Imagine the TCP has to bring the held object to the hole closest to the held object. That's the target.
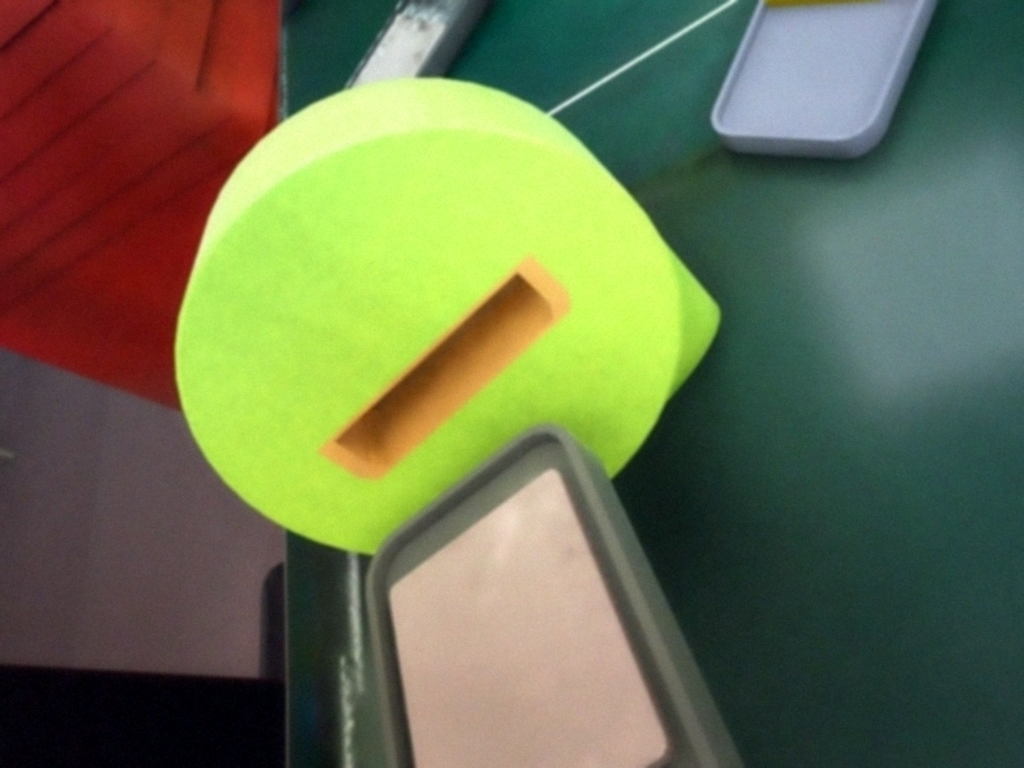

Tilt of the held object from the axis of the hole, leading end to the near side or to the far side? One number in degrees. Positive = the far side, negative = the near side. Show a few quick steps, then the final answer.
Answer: If it were straight, the held object would be seen about 43° from end-on
It's seen about 49° from end-on
Its rear end leans 49 - 43 = 6° to the far side, so its leading end points to the near side
=> -6
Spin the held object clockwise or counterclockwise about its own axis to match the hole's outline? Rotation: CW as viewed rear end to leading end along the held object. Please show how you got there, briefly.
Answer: Across its leading end, its midline runs from (396, 553) to (556, 432)
Matched to the hole, that would run from (398, 554) to (555, 430)
So it's rolled about 2° clockwise
=> Counterclockwise
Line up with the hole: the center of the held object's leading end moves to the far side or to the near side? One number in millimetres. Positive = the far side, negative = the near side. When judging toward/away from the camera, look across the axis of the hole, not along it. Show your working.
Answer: Leading end at (473, 495), hole at (445, 378)
Gap along the axis ≈ 18.6 mm
Pushed straight in, it lands at (459, 436)
Its miss has a component of 60.0 px to the far side
Scale that way ≈ 3.94 px/mm
Offset = 60.0 / 3.94 = 15.2 mm
=> -15.2
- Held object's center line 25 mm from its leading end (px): (504, 604)
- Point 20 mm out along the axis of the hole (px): (460, 438)
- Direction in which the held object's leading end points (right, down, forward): [-0.24, -0.63, 0.74]
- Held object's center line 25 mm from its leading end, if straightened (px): (498, 595)
